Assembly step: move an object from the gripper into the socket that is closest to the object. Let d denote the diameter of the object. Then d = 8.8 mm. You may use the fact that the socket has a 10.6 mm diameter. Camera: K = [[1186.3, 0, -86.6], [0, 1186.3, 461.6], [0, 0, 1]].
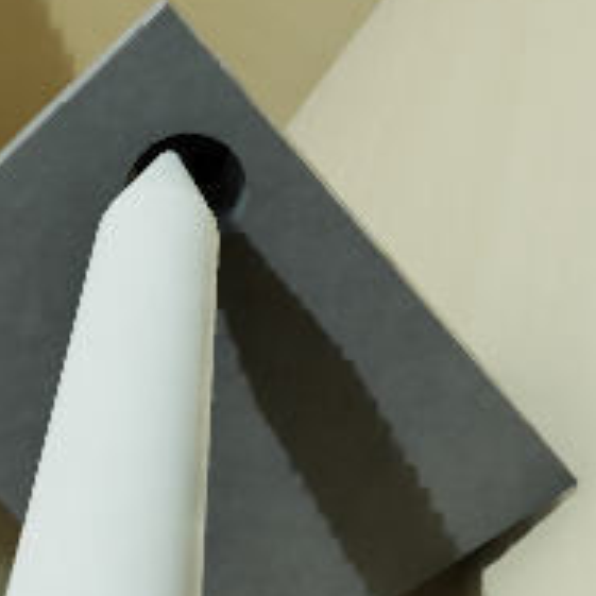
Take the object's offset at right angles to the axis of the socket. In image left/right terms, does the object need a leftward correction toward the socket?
No
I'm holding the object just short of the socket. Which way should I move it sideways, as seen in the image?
Right.
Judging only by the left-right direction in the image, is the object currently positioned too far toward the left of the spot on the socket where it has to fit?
Yes
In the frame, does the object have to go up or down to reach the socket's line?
It has to go down in the frame.
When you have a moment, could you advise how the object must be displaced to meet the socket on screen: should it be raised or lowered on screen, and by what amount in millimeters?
Lowered, 3.2 mm
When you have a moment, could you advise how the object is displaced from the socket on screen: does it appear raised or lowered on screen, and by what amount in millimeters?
Raised, 3.2 mm
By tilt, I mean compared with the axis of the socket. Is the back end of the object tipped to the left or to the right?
left
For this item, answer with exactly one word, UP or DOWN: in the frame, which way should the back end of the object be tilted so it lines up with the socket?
UP
